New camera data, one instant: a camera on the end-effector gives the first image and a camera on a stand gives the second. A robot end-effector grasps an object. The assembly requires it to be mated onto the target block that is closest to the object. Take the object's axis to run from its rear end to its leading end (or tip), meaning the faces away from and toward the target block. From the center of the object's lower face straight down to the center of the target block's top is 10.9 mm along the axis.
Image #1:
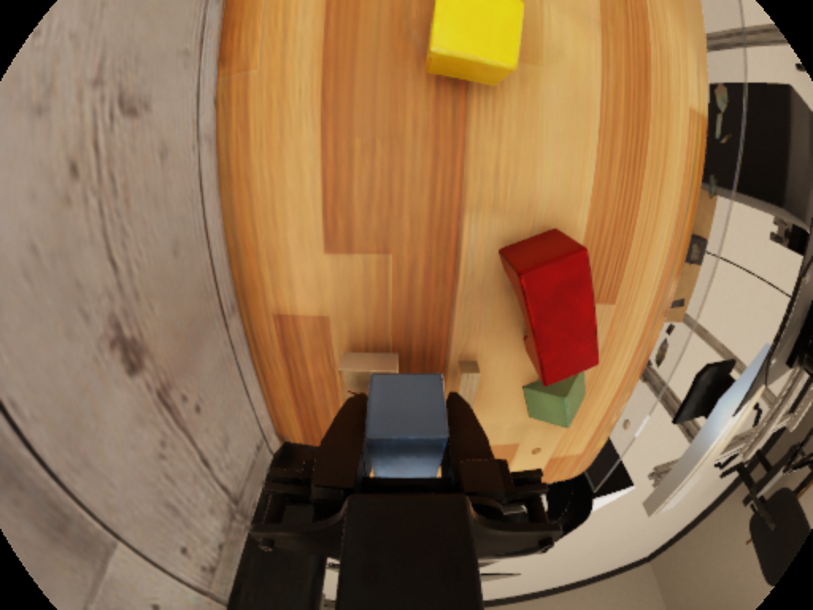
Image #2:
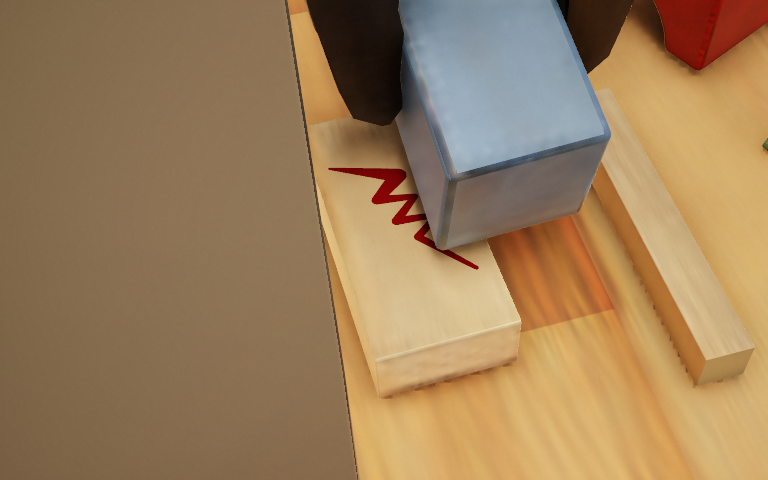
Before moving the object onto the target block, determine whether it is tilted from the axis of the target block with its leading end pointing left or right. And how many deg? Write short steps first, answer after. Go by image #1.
Leading end at x=405, y=409
20 mm back along its center line: x=405, y=447
If it were straight, that would be at x=405, y=442
The difference has a component of 1.1 px right
At about 2.33 px/mm, that's 1.1 / 2.33 = 0.5 mm
Its rear end leans asin(0.5 / 20) = 1° that way, so its leading end points left
=> Left, 1°
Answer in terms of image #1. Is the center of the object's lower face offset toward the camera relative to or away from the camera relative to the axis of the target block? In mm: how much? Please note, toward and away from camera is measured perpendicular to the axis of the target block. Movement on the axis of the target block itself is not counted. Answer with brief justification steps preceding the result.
Image #1: leading end at x=405, y=409, target block at x=371, y=414
Image #2: leading end at x=463, y=102, target block at x=402, y=216
Let g be the gap along the axis, d the offset away from image #1's camera, and s the offset to the right in image #1
s ≈ 16.7 mm
In image #1 it looks -4.4 mm out along the axis: 0.73 g + 0.68 d - 0.04 s = -4.4
In image #2 it looks 22.5 mm out along the axis: 0.6 g - 0.78 d + 0.15 s = 22.5
Solving: g = 10.9 mm, d = -17.2 mm
=> Toward, 17.2 mm
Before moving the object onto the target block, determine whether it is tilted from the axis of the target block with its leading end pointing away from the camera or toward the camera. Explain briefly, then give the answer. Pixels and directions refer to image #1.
If it were straight, the object would be seen about 46° from end-on
It's seen about 60° from end-on
Its rear end leans 60 - 46 = 14° away from the camera, so its leading end points toward the camera
=> Toward
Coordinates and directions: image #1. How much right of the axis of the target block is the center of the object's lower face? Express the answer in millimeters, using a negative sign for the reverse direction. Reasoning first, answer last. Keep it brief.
Leading end at x=405, y=409, target block at x=371, y=414
Gap along the axis ≈ 10.9 mm
Pushed straight on, it lands at x=405, y=393
Its miss has a component of 32.7 px right
Scale that way ≈ 1.96 px/mm
Offset = 32.7 / 1.96 = 16.7 mm
=> 16.7
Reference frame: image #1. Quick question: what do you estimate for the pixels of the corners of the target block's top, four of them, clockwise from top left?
x=337, y=369, x=398, y=371, x=399, y=449, x=350, y=447
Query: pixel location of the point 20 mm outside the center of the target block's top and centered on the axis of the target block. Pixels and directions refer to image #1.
x=368, y=443
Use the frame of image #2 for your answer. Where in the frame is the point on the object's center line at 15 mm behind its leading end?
x=471, y=62
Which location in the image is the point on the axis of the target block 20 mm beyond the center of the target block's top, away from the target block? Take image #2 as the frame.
x=399, y=150
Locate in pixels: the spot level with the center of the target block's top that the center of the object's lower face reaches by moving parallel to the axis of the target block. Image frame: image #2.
x=461, y=137
